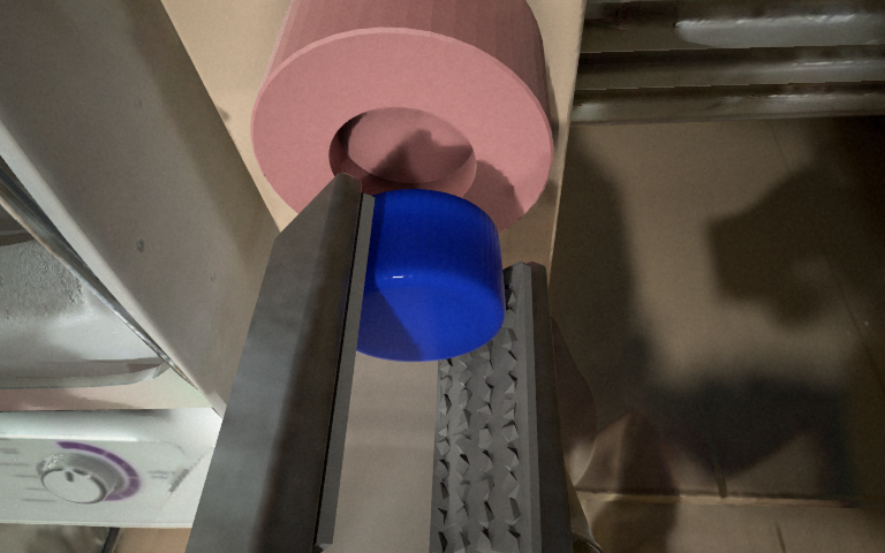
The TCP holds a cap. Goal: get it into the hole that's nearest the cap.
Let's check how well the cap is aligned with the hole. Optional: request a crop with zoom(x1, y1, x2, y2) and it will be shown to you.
zoom(230, 0, 710, 480)
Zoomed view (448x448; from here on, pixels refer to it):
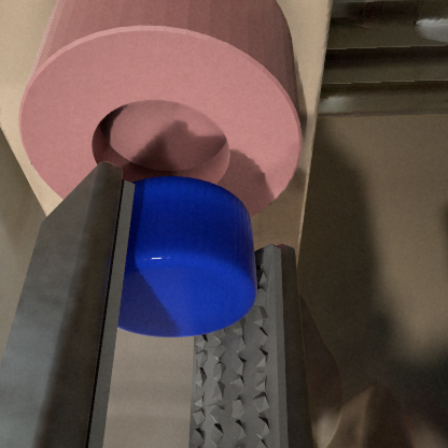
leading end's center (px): (172, 229)
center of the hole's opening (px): (161, 155)
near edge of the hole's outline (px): (165, 100)
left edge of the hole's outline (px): (91, 147)
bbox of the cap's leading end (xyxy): [92, 175, 250, 271]
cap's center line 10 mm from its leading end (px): (172, 272)
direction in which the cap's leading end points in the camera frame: [-0.03, -0.83, 0.55]
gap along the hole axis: 25.4 mm
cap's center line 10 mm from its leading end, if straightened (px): (168, 272)
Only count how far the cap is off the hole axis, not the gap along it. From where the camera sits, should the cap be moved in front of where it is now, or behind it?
behind
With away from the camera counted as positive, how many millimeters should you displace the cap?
5.5 mm
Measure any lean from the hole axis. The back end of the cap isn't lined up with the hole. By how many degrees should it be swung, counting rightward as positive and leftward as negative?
-4°
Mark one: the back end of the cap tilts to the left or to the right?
right
